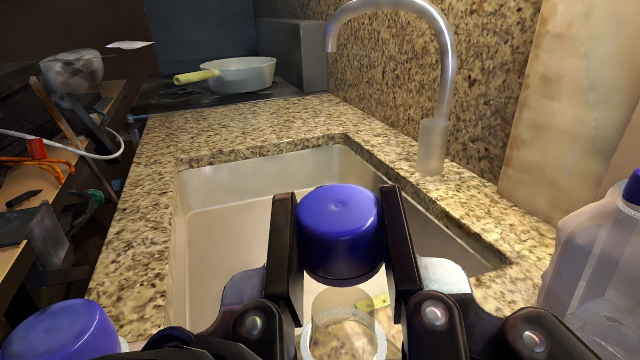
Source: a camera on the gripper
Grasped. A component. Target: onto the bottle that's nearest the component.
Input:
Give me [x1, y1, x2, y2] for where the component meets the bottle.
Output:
[220, 100, 470, 350]
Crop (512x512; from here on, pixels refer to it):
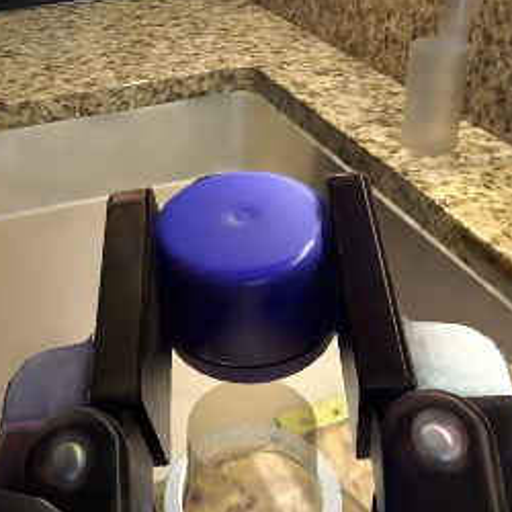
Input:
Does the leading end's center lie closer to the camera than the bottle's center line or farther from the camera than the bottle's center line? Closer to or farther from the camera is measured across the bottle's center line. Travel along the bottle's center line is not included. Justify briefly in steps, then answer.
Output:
Leading end at [251, 317], bottle at [251, 423]
Gap along the axis ≈ 19.1 mm
Pushed straight on, it lands at [251, 399]
Its miss has a component of 24.4 px farther from the camera
Scale that way ≈ 4.3 px/mm
Offset = 24.4 / 4.3 = 5.7 mm
Answer: farther
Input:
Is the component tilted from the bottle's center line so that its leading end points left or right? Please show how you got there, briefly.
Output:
Leading end at [251, 317]
20 mm back along its center line: [242, 224]
If it were straight, that would be at [250, 216]
The difference has a component of 7.9 px left
At about 6.41 px/mm, that's 7.9 / 6.41 = 1.2 mm
Its tail end leans asin(1.2 / 20) = 3° that way, so its leading end points right
Answer: right
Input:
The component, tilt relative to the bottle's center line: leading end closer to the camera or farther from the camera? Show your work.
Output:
If it were straight, the component would be seen about 50° from end-on
It's seen about 45° from end-on
Its tail end leans 50 - 45 = 5° closer to the camera, so its leading end points farther from the camera
Answer: farther
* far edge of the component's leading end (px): [249, 259]
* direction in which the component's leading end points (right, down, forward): [0.10, 0.84, 0.54]
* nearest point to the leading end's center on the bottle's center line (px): [250, 339]
